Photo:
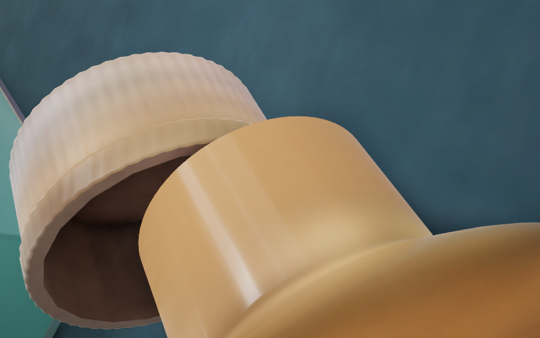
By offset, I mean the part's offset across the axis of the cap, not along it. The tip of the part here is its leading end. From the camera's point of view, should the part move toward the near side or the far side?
Toward the far side.
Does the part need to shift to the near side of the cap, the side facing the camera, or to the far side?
far
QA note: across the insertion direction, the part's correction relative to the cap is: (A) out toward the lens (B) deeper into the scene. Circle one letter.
B
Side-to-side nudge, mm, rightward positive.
-11.9 mm
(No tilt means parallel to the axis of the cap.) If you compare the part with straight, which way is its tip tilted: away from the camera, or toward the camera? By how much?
Away from the camera, 5.8 degrees
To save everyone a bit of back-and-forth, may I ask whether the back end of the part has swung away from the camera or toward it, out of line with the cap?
Toward
